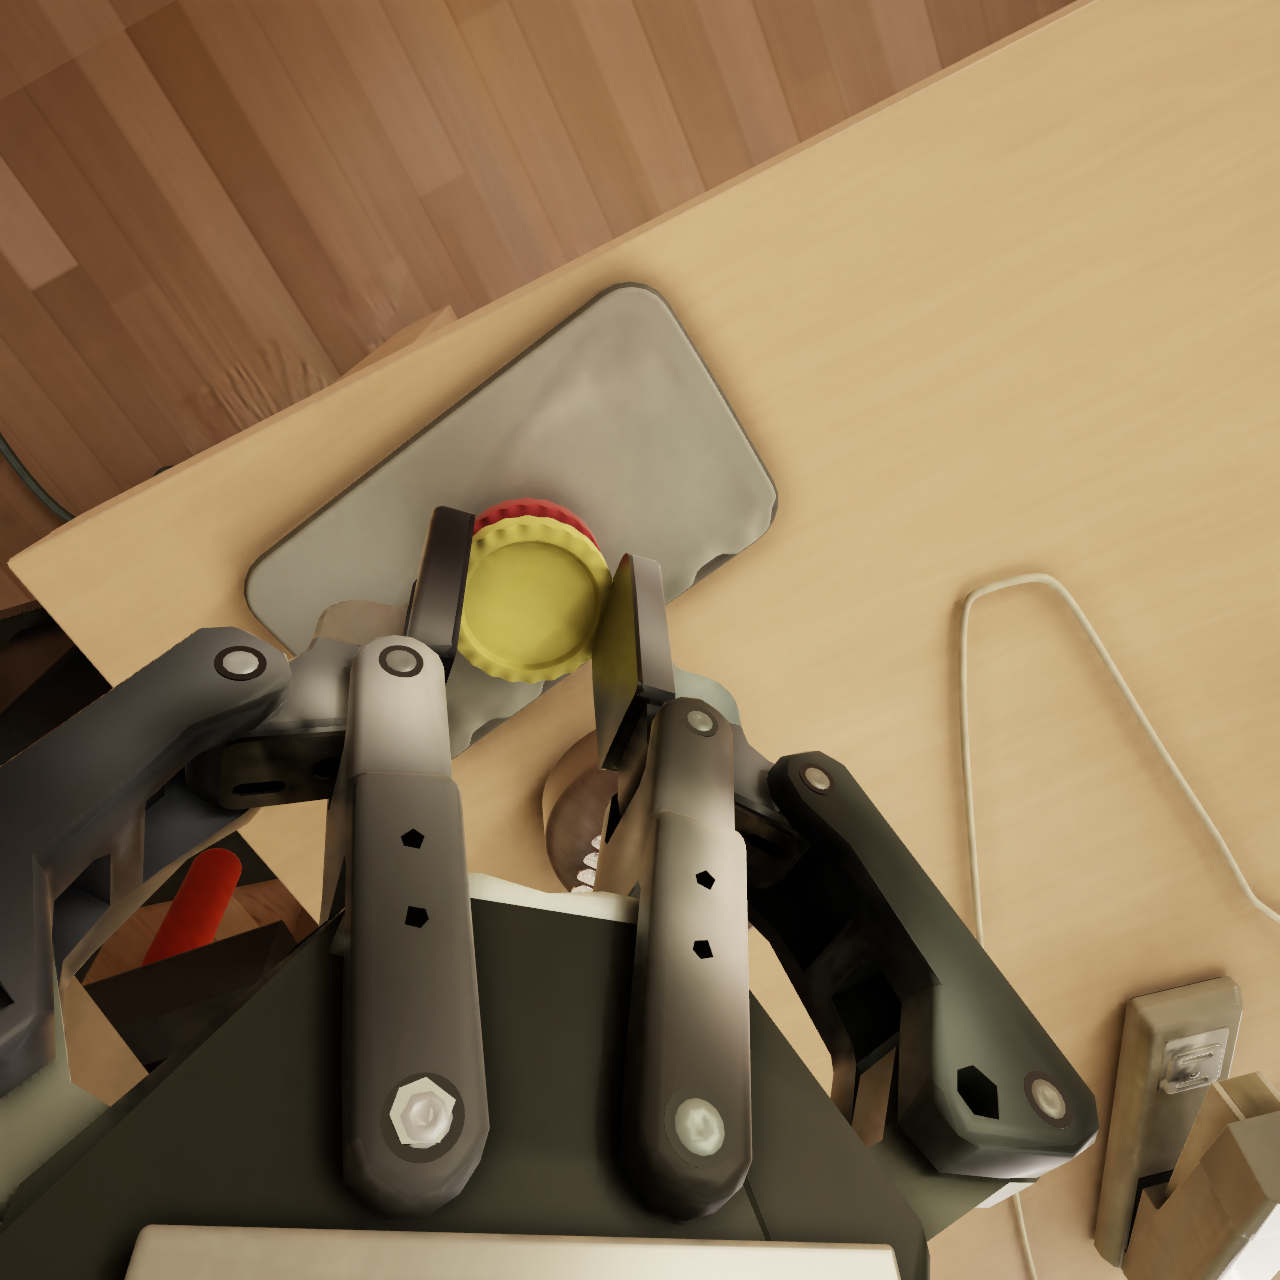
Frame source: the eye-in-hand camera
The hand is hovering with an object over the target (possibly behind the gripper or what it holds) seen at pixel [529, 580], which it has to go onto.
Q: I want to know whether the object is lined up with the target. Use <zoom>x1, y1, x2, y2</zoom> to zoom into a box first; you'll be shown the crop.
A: <zoom>330, 400, 670, 740</zoom>
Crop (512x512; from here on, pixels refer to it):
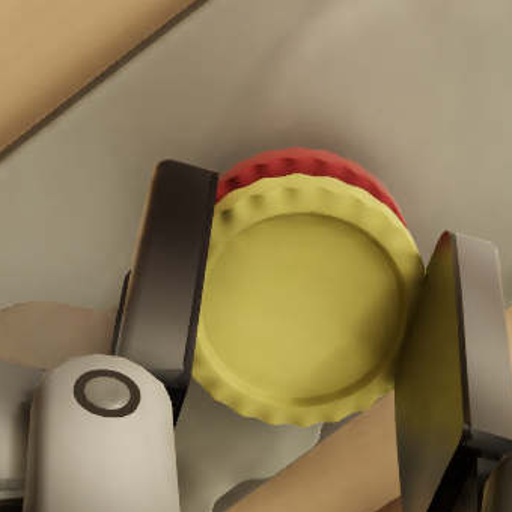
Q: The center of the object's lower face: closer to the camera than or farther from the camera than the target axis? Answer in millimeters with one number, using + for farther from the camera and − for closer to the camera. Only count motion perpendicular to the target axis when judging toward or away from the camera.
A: -2.4
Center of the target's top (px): [299, 271]
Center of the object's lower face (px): [299, 294]
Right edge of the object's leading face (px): [424, 282]
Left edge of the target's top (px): [181, 282]
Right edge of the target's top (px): [415, 261]
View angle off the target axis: 20°
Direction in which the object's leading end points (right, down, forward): [-0.17, -0.42, 0.89]
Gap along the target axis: 15.1 mm
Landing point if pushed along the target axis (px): [295, 255]
